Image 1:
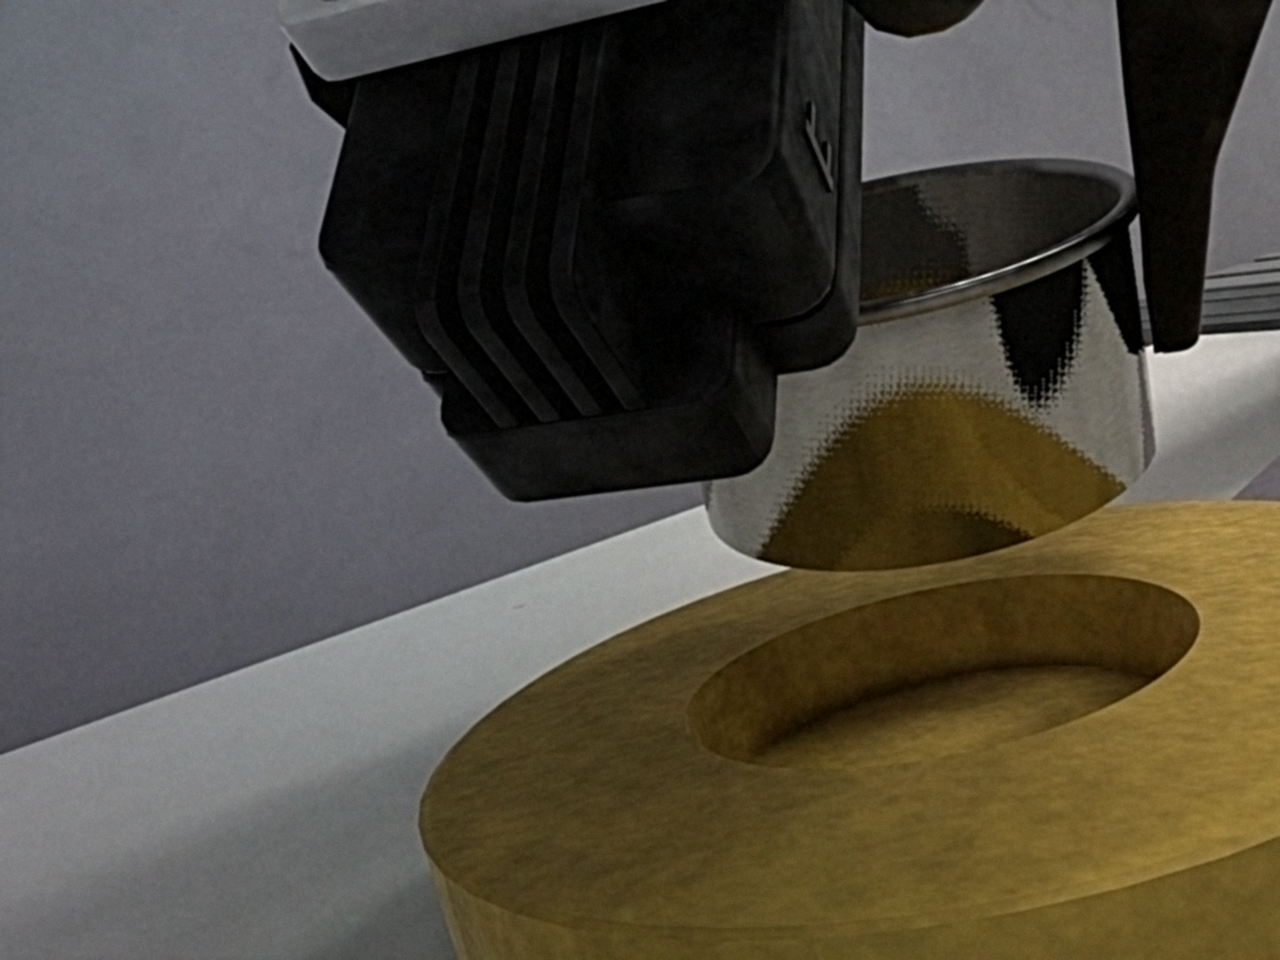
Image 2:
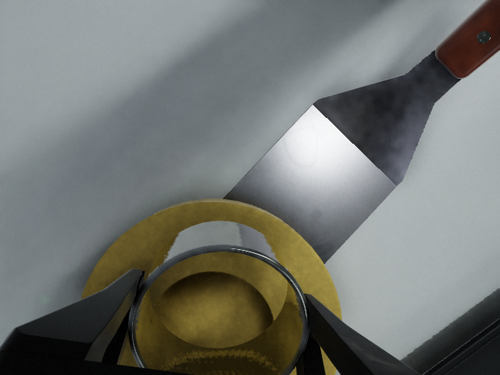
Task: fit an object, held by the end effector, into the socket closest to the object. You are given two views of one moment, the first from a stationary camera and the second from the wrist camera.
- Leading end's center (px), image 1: [924, 465]
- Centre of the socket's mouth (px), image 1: [932, 659]
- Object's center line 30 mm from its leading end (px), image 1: [885, 271]
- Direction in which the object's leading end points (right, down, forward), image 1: [0.24, 0.90, 0.35]
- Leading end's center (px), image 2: [219, 287]
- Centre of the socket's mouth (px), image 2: [211, 335]
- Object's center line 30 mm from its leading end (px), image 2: [220, 322]
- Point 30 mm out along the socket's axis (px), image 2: [208, 361]
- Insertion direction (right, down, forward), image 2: [-0.06, -0.04, 1.00]
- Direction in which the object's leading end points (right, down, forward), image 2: [-0.09, -0.24, 0.97]
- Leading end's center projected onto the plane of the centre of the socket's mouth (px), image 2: [220, 276]
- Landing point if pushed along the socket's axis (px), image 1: [952, 589]

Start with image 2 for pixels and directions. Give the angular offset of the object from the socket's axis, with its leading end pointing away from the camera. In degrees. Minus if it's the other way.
-11

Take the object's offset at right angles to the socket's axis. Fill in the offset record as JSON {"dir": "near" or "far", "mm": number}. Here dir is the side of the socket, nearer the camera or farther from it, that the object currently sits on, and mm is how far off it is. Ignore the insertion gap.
{"dir": "near", "mm": 31}

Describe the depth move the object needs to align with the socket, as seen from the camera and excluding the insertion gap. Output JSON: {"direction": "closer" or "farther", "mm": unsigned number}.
{"direction": "farther", "mm": 31}

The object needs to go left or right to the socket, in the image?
Left

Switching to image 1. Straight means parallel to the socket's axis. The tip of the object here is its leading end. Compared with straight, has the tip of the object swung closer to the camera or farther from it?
farther
